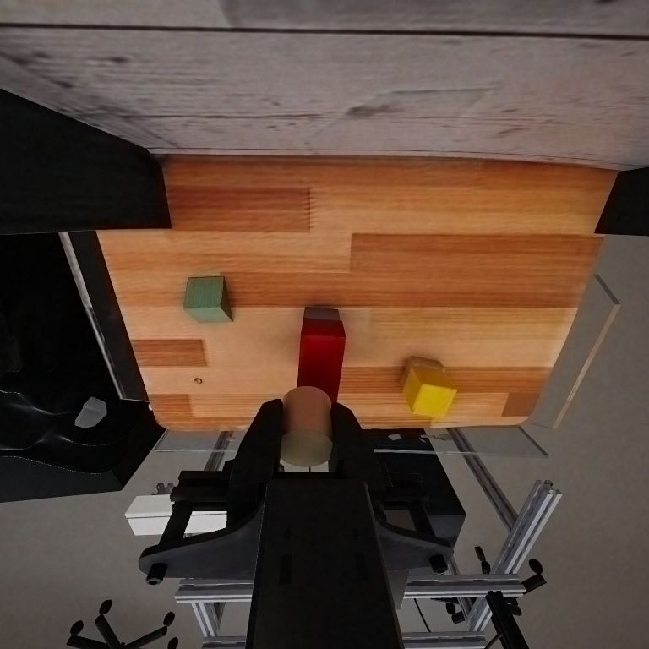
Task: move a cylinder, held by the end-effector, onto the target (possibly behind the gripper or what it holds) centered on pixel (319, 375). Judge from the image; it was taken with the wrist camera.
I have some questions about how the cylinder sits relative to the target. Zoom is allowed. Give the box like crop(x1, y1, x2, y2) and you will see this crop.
crop(240, 330, 430, 520)
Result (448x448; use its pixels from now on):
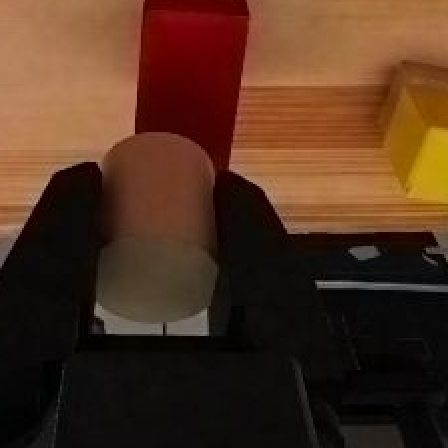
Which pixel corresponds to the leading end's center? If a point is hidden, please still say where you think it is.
[156, 173]
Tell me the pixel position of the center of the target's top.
[187, 106]
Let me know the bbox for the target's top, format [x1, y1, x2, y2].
[130, 9, 250, 190]
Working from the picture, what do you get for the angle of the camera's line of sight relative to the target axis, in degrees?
34
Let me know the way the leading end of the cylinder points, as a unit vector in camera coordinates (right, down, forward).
[0.00, -0.47, 0.88]
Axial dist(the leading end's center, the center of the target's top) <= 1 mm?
No
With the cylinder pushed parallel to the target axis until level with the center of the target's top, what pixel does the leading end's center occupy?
[160, 116]
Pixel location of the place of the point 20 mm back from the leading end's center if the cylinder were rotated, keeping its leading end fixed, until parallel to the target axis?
[152, 234]
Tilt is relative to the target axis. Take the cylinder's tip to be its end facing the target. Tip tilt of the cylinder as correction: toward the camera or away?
As correction, the tip should be tilted 5° away from the camera.
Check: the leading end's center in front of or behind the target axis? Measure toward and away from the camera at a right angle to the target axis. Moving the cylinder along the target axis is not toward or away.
Behind
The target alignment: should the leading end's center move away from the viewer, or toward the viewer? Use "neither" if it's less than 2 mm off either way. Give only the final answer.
Toward
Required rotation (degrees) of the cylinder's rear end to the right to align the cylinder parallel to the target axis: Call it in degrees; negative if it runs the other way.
+1
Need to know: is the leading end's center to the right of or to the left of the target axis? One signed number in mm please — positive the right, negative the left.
-7.6
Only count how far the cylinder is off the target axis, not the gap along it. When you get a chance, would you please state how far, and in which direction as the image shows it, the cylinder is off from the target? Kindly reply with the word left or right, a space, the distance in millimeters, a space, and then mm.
left 7.6 mm
